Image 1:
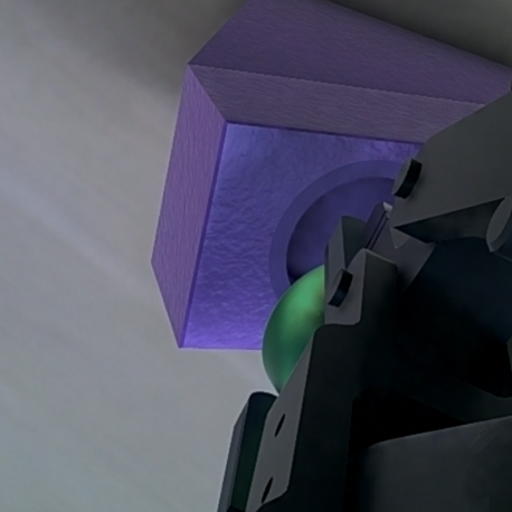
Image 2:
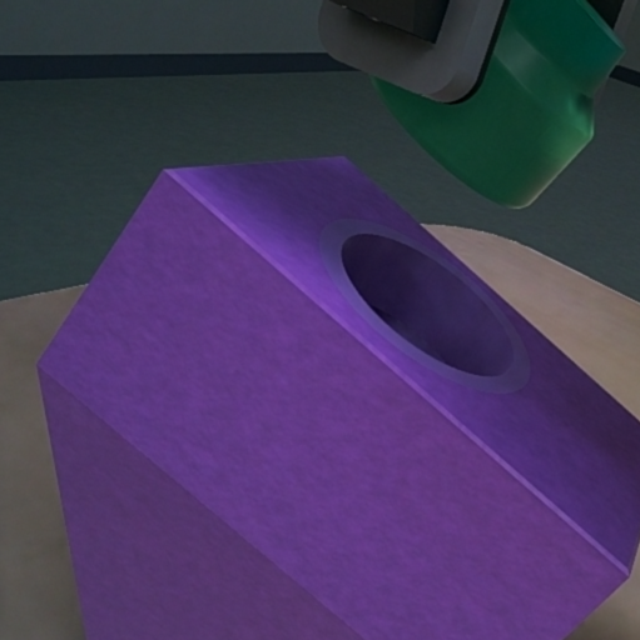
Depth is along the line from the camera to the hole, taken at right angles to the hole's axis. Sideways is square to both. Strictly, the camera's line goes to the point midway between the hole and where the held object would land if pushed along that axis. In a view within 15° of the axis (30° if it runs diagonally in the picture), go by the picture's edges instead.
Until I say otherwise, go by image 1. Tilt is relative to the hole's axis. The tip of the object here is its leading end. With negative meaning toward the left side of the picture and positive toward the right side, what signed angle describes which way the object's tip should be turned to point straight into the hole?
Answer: +3°
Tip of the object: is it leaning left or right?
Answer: Left.
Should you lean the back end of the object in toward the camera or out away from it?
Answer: toward
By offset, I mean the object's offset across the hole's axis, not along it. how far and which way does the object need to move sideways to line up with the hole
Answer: 12.9 mm right
